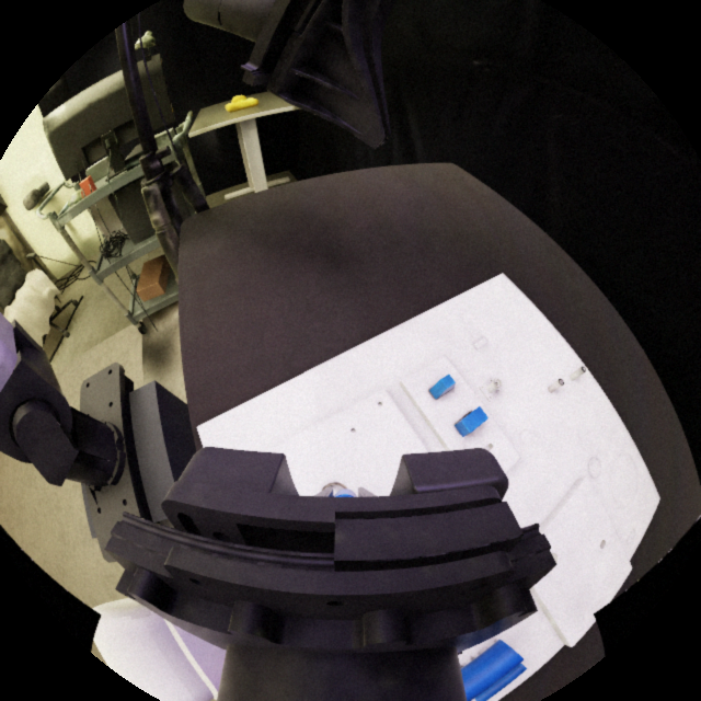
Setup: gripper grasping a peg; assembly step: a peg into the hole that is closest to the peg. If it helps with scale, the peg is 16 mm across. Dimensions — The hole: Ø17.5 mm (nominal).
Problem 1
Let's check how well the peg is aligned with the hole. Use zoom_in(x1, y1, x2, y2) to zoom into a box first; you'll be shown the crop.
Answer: zoom_in(290, 460, 400, 570)
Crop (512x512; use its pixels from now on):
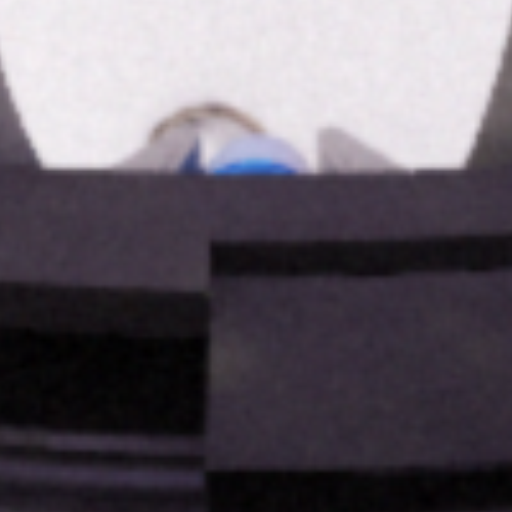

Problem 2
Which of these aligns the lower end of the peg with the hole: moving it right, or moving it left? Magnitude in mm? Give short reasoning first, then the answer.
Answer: Leading end at (258,188), hole at (209,171)
Gap along the axis ≈ 15.6 mm
Pushed straight in, it lands at (259,186)
Its miss has a component of 50.0 px right
Scale that way ≈ 6.56 px/mm
Offset = 50.0 / 6.56 = 7.6 mm
Answer: 7.6 mm left

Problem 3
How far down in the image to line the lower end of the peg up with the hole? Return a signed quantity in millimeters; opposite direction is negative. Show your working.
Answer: Leading end at (258,188), hole at (209,171)
Gap along the axis ≈ 15.6 mm
Pushed straight in, it lands at (259,186)
Its miss has a component of 14.5 px down in the image
Scale that way ≈ 6.25 px/mm
Offset = 14.5 / 6.25 = 2.3 mm
Answer: -2.3
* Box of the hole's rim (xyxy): [151, 116, 267, 226]
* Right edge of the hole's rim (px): (267,171)
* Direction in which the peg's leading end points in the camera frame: [-0.01, 0.43, 0.90]
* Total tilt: 5°
